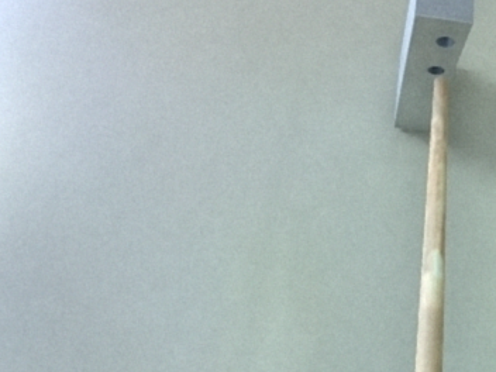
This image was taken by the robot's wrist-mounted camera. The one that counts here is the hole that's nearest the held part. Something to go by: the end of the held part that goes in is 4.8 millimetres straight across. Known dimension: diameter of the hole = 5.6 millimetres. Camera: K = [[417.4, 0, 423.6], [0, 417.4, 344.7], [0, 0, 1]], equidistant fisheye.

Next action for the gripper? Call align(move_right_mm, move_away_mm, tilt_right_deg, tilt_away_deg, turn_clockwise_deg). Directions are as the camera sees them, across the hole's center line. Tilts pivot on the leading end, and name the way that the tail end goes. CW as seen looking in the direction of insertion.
align(-1.9, 2.1, -1, 6, 0)
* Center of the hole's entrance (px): (436, 70)
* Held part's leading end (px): (441, 80)
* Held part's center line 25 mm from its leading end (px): (438, 143)
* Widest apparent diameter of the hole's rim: 17 px
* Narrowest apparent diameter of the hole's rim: 9 px
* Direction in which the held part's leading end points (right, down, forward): [0.04, -1.00, 0.05]
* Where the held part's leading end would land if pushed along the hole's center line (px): (441, 67)
